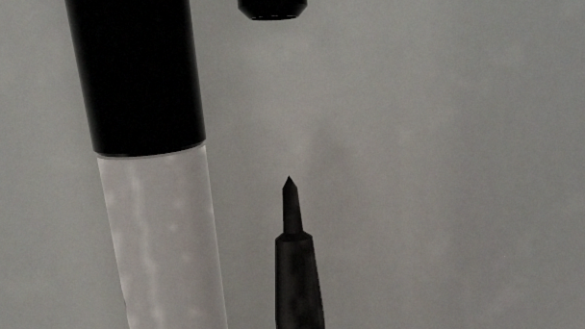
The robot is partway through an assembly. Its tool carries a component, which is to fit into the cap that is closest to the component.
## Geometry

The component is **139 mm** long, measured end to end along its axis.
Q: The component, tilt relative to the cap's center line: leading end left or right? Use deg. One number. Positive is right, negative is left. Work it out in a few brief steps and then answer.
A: Leading end at (288, 175)
20 mm back along its center line: (298, 298)
If it were straight, that would be at (297, 289)
The difference has a component of 0.7 px right
At about 6.07 px/mm, that's 0.7 / 6.07 = 0.1 mm
Its back end leans asin(0.1 / 20) = 0° that way
Final answer: 0
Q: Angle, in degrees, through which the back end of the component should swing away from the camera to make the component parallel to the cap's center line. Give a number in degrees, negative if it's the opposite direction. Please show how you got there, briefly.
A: If it were straight, the component would be seen about 104° from end-on
It's seen about 94° from end-on
Its back end leans 104 - 94 = 10° toward the camera, so its leading end points away from the camera
Final answer: 10
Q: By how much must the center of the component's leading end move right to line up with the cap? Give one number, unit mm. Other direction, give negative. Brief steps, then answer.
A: Leading end at (288, 175), cap at (273, 18)
Gap along the axis ≈ 23.5 mm
Pushed straight in, it lands at (277, 16)
Its miss has a component of 3.9 px right
Scale that way ≈ 6.9 px/mm
Offset = 3.9 / 6.9 = 0.6 mm
Final answer: -0.6
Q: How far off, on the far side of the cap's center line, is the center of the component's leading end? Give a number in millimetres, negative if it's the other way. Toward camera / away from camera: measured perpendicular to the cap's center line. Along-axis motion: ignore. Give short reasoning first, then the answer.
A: Leading end at (288, 175), cap at (273, 18)
Gap along the axis ≈ 23.5 mm
Pushed straight in, it lands at (277, 16)
Its miss has a component of 1.2 px toward the camera
Scale that way ≈ 0.67 px/mm
Offset = 1.2 / 0.67 = 1.8 mm
Final answer: -1.8
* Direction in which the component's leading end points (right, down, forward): [-0.07, -0.99, -0.09]
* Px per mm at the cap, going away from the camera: 0.7
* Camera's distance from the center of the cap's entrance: 7.1 cm
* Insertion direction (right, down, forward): [-0.05, -0.96, -0.26]
